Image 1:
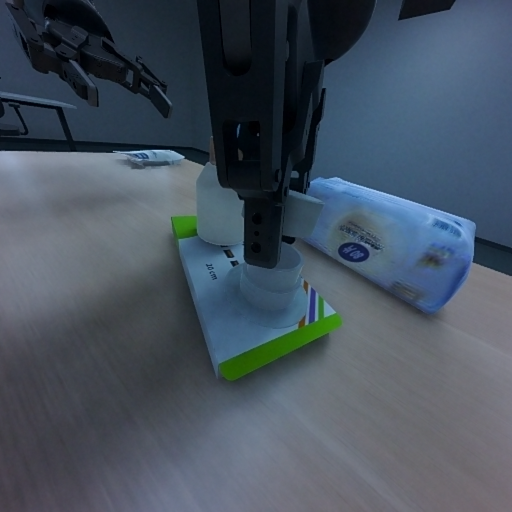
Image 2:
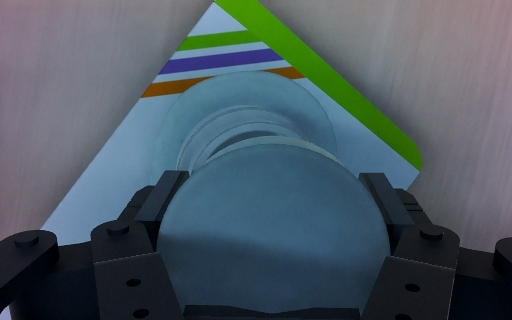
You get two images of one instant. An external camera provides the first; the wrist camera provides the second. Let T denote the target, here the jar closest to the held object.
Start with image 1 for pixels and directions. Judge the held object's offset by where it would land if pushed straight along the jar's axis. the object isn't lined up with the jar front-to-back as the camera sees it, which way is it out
back, away from the camera

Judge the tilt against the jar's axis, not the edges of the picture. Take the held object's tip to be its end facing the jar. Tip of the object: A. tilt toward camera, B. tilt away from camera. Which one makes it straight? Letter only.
B

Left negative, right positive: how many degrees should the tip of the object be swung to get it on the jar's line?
3°

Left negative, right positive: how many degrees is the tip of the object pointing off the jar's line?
-3°

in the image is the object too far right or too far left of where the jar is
too far left
